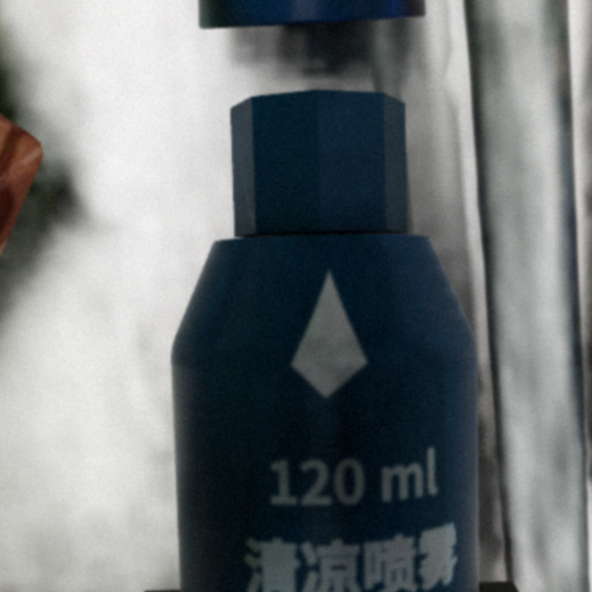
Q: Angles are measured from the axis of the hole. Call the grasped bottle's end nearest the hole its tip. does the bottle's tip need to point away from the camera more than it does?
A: no

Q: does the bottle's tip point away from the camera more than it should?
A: yes

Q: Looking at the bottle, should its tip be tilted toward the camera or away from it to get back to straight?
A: toward
